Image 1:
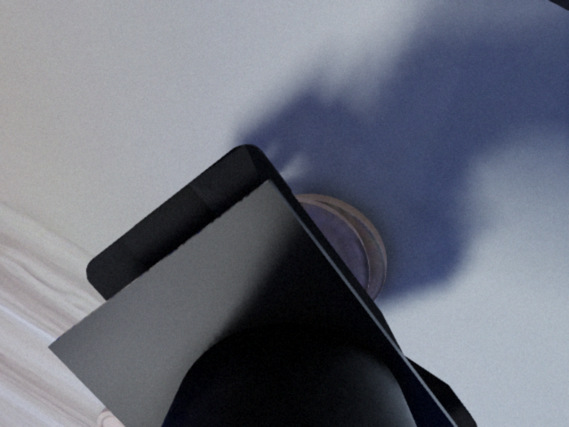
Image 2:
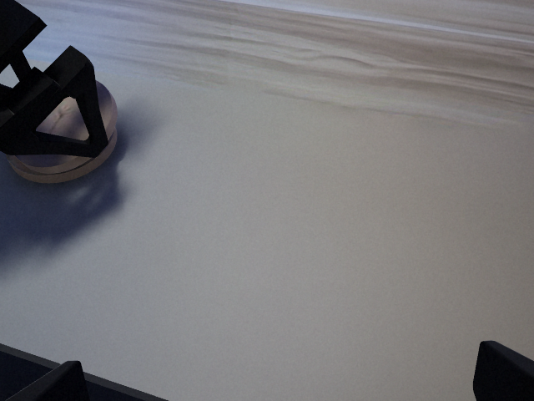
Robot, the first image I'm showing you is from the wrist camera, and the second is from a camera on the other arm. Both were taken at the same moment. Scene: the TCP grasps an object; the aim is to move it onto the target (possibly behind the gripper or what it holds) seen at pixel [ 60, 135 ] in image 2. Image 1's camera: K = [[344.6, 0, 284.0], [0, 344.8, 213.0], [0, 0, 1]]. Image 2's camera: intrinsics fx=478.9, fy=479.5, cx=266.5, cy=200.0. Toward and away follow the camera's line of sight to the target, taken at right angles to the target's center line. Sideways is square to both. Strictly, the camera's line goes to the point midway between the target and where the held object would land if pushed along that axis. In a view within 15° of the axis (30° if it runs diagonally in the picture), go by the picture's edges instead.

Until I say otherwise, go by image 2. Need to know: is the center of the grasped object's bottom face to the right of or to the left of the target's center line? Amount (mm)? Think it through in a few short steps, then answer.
Leading end at (67, 127), target at (60, 135)
Gap along the axis ≈ 9.9 mm
Pushed straight on, it lands at (71, 137)
Its miss has a component of 9.7 px to the right
Scale that way ≈ 1.42 px/mm
Offset = 9.7 / 1.42 = 6.8 mm
=> 6.8 mm right
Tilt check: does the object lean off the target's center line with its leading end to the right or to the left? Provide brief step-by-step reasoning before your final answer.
Leading end at (67, 127)
10 mm back along its center line: (59, 118)
If it were straight, that would be at (62, 116)
The difference has a component of 3.7 px to the left
At about 1.49 px/mm, that's 3.7 / 1.49 = 2.5 mm
Its tail end leans asin(2.5 / 10) = 14° that way, so its leading end points to the right
=> Right
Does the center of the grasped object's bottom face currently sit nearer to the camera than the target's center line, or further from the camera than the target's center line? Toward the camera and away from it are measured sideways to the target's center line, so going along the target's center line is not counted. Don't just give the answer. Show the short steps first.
Image 2: leading end at (67, 127), target at (60, 135)
Image 1: leading end at (292, 268), target at (312, 265)
Let g be the gap along the axis, d the offset away from image 2's camera, and s the offset to the right in image 2
s ≈ 6.8 mm
In image 2 it looks 4.1 mm out along the axis: 0.78 g + 0.62 d - 0.01 s = 4.1
In image 1 it looks -8.9 mm across the axis (right is positive): 0.64 d - 0.77 s = -8.9
Solving: g = 9.9 mm, d = -5.7 mm
=> Nearer
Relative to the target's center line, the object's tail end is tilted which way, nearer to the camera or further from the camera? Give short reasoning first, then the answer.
Leading end at (67, 127)
10 mm back along its center line: (59, 118)
If it were straight, that would be at (62, 116)
The difference has a component of 0.6 px nearer to the camera
At about 0.89 px/mm, that's 0.6 / 0.89 = 0.7 mm
Its tail end leans asin(0.7 / 10) = 4° that way, so its leading end points further from the camera
=> Nearer
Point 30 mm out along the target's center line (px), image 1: (297, 299)
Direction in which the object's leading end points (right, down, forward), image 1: [0.10, -0.28, 0.96]
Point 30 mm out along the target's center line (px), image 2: (44, 104)
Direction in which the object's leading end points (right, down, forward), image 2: [0.20, 0.46, 0.87]
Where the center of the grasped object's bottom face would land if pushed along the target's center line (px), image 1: (297, 258)
